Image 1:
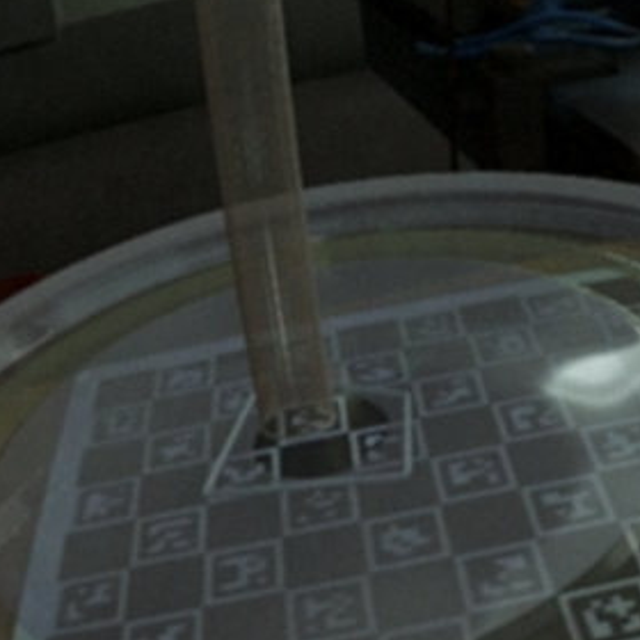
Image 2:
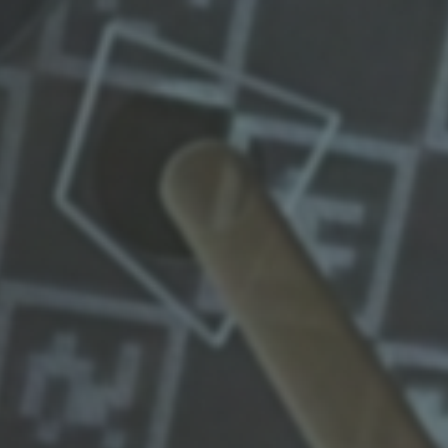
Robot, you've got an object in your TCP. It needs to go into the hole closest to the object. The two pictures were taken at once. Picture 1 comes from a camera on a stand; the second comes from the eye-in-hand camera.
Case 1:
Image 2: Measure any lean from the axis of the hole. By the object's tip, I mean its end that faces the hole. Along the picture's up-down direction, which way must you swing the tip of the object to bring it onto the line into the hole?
Downward

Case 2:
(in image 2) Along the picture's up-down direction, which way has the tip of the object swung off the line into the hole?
Upward

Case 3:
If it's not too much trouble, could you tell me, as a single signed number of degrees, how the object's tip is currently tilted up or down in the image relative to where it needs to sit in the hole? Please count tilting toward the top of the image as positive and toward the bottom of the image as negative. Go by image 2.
+5.2°

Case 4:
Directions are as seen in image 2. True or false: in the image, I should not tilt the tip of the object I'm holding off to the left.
False

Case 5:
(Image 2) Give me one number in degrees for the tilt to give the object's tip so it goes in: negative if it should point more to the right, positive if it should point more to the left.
+4.0°

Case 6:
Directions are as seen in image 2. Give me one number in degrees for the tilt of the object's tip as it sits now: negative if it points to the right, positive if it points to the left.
-4.0°
